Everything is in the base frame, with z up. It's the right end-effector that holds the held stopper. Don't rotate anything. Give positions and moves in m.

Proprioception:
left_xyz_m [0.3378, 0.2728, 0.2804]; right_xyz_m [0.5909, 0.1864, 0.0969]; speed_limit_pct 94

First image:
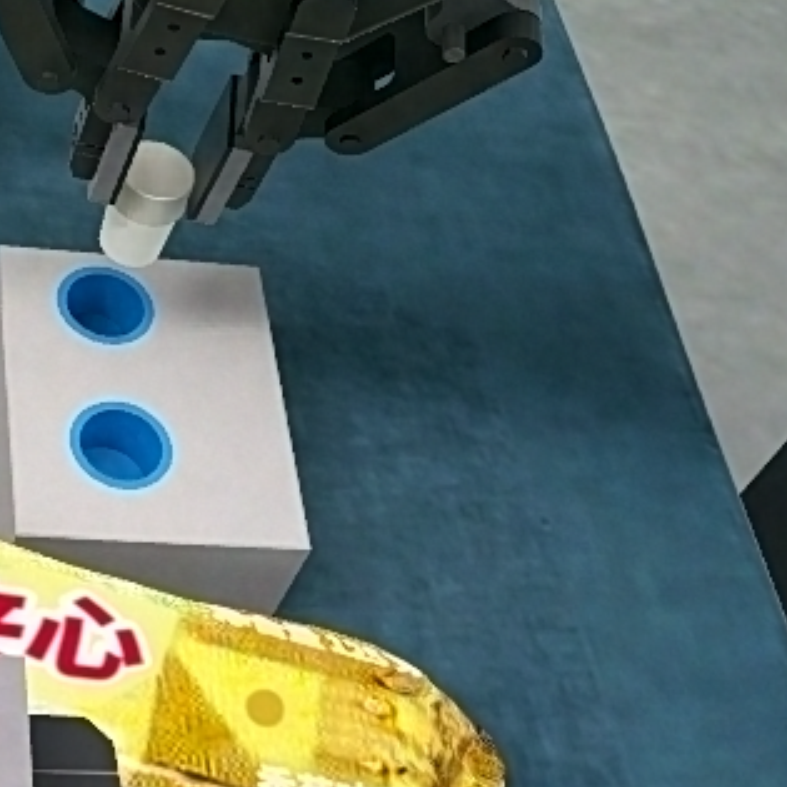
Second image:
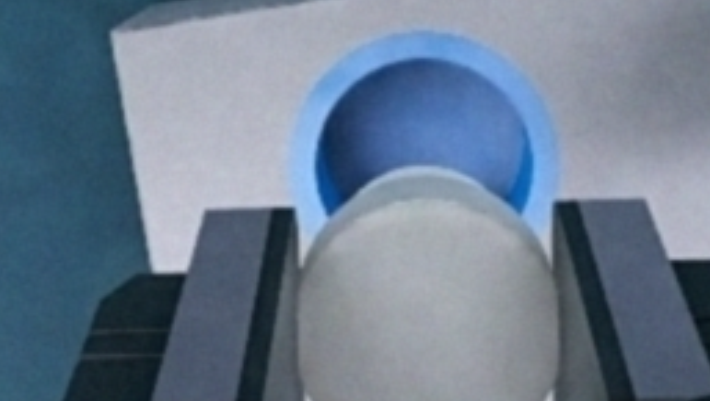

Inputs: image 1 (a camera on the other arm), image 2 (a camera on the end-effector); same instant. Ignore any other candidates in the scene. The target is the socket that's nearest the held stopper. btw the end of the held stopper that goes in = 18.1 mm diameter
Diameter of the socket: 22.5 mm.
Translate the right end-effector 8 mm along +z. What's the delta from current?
[0.0000, 0.0000, 0.0080]
